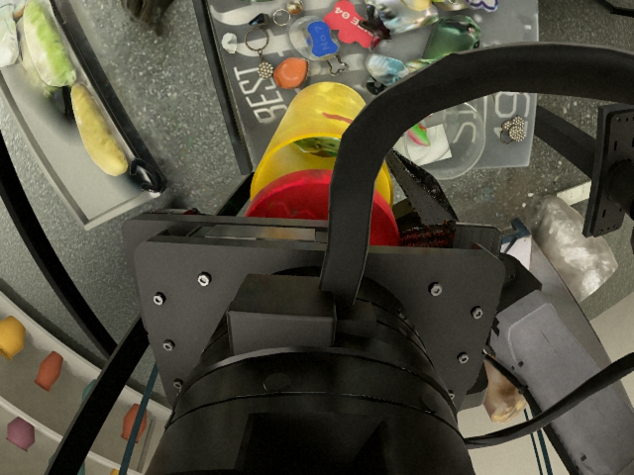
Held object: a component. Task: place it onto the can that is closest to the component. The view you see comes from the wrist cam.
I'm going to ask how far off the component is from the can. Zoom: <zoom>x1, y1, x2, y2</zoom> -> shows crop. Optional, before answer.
<zoom>190, 40, 440, 290</zoom>
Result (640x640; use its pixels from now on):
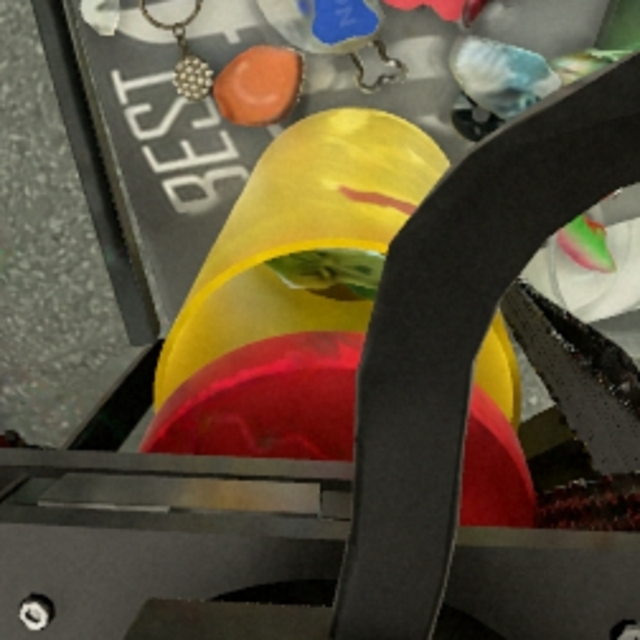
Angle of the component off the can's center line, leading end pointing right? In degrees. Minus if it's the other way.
-1
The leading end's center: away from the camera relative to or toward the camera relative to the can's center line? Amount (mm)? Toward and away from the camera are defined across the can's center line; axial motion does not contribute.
away, 16.1 mm
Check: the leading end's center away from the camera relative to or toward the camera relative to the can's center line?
away
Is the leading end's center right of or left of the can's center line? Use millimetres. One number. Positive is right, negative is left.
-0.3
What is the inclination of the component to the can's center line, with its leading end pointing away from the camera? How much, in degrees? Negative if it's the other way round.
0
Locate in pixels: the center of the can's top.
(337, 415)
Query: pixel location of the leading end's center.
(330, 512)
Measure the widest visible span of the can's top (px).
369 px
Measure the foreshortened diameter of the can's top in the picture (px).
316 px
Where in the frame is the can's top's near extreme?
(346, 237)
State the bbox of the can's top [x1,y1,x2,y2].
[153, 238, 521, 555]
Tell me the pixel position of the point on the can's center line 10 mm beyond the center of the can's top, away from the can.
(335, 439)
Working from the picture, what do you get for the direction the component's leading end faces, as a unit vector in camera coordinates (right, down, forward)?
[0.03, -0.60, 0.80]
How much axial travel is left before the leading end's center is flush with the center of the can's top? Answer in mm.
14.8 mm
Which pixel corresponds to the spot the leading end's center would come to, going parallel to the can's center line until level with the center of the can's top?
(332, 474)
